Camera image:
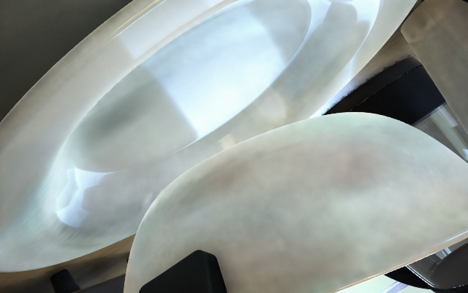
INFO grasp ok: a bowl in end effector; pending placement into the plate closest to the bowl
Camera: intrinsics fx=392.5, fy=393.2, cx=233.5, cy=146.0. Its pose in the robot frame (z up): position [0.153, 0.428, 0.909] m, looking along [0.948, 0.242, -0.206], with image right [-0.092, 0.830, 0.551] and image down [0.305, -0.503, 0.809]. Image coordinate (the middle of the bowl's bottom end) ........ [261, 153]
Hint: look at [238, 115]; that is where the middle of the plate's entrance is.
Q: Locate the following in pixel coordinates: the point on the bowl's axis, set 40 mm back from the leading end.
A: [301, 254]

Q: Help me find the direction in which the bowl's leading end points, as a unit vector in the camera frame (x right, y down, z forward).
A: [-0.35, -0.91, 0.22]

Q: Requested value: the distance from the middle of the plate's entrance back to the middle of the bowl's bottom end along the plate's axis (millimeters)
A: 13.4 mm

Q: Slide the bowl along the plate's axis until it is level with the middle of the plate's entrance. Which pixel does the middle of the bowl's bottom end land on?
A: [241, 126]

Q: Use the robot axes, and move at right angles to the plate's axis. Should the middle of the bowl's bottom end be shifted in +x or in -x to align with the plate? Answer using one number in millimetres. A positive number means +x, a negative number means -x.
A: -16.4

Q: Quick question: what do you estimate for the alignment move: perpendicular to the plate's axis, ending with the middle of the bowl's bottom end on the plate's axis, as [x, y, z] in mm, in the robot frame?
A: [-16.4, -3.8, 0.0]

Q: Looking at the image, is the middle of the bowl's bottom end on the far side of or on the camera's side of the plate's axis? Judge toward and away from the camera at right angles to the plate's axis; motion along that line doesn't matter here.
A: Far side

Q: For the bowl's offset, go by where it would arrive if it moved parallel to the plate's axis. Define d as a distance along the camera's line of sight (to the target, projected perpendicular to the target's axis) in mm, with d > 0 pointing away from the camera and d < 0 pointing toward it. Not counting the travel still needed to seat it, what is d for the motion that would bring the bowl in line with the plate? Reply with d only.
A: -16.8

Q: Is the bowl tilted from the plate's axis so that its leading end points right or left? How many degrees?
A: Right, 13 degrees

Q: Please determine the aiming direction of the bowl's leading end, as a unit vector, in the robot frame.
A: [-0.03, 0.22, -0.97]
